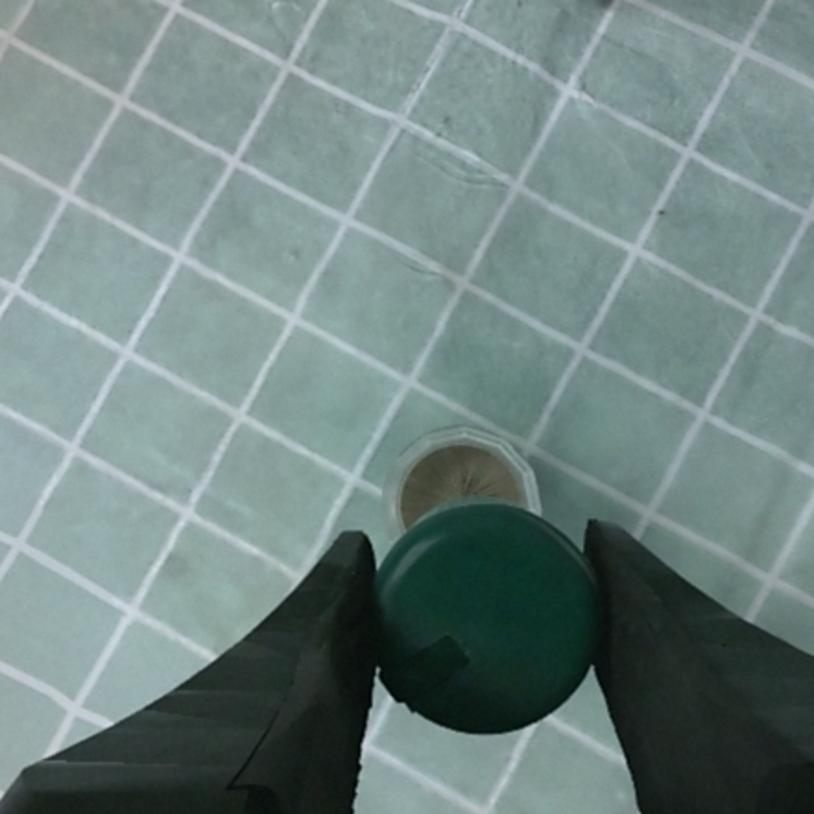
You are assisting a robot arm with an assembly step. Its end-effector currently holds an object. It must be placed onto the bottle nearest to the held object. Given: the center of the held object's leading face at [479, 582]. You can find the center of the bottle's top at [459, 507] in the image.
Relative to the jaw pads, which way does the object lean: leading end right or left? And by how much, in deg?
1° right
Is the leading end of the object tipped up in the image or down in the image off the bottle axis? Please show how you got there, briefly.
Leading end at [479, 582]
20 mm back along its center line: [481, 621]
If it were straight, that would be at [480, 604]
The difference has a component of 17.6 px down in the image
At about 6.43 px/mm, that's 17.6 / 6.43 = 2.7 mm
Its tail end leans asin(2.7 / 20) = 8° that way, so its leading end points up in the image
So: Up
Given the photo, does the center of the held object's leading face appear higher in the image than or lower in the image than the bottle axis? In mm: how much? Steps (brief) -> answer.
Leading end at [479, 582], bottle at [459, 507]
Gap along the axis ≈ 3.1 mm
Pushed straight on, it lands at [478, 580]
Its miss has a component of 73.1 px down in the image
Scale that way ≈ 5.2 px/mm
Offset = 73.1 / 5.2 = 14.1 mm
So: 14.1 mm lower
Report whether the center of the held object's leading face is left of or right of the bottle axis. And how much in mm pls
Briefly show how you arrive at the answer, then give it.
Leading end at [479, 582], bottle at [459, 507]
Gap along the axis ≈ 3.1 mm
Pushed straight on, it lands at [478, 580]
Its miss has a component of 18.9 px right
Scale that way ≈ 5.18 px/mm
Offset = 18.9 / 5.18 = 3.6 mm
So: 3.6 mm right
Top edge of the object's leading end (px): [479, 495]
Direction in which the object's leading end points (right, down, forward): [0.02, -0.11, 0.99]
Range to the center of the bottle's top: 12.4 cm
